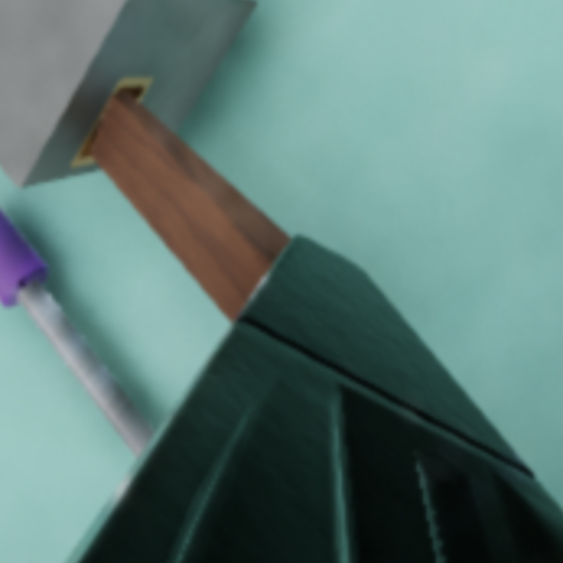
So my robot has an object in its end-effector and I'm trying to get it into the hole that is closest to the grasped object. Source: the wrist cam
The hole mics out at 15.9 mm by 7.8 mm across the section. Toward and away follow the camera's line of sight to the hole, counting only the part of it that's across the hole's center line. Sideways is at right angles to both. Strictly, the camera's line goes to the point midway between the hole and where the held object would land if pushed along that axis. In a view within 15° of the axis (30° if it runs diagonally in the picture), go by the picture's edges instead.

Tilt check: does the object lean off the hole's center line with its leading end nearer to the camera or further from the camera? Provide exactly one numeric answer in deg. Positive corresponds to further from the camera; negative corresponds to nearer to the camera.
1
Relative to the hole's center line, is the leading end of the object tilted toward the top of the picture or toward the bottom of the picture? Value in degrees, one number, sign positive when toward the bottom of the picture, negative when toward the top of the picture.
-1
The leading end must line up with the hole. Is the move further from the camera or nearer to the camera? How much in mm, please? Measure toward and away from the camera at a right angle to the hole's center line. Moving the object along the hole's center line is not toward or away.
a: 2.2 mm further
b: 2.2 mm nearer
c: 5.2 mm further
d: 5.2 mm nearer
c
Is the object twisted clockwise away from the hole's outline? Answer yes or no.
No
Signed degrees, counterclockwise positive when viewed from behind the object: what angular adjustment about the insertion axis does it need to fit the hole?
-14
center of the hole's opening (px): [112, 121]
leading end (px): [106, 121]
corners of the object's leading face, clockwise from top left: [110, 92], [126, 87], [102, 148], [86, 154]
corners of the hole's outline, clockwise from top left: [119, 86], [146, 85], [105, 153], [77, 158]
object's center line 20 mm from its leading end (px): [184, 202]
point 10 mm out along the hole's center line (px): [149, 157]
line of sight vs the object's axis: 61 degrees
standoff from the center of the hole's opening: 1.8 mm
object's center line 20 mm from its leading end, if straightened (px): [187, 201]
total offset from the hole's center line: 5.2 mm
